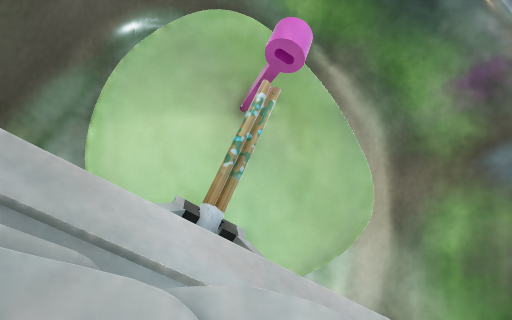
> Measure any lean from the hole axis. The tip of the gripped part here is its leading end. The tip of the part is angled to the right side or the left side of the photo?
It is angled to the right side.

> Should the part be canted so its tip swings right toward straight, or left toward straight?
Left

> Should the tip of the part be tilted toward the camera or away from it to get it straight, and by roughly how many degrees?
Away from the camera, 9°

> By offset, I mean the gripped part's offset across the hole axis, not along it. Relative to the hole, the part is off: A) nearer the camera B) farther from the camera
B
